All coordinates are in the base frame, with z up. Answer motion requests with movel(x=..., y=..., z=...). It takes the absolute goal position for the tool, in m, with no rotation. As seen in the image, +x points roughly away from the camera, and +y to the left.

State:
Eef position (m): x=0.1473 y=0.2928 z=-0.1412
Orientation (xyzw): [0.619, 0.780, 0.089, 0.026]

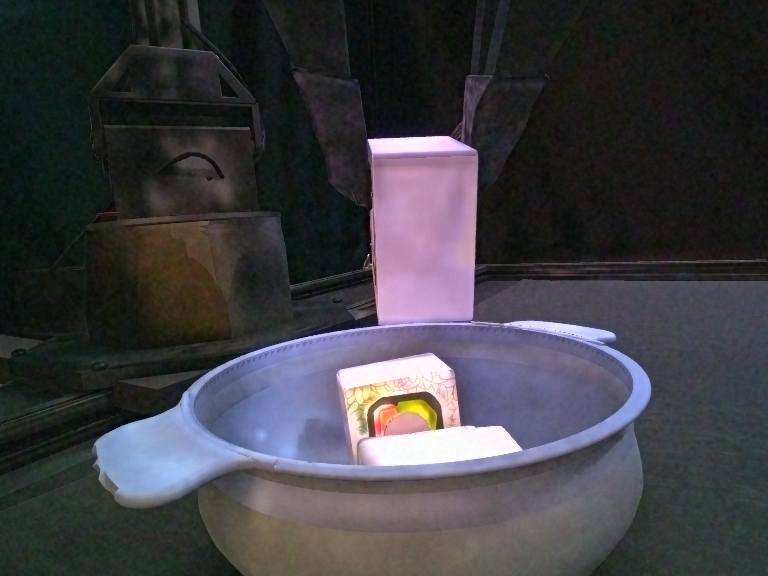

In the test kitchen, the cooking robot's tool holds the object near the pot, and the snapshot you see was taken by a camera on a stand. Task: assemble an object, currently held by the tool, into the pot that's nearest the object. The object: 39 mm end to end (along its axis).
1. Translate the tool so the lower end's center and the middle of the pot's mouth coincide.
movel(x=0.1523, y=0.2972, z=-0.1627)
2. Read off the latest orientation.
[0.619, 0.780, 0.089, 0.026]
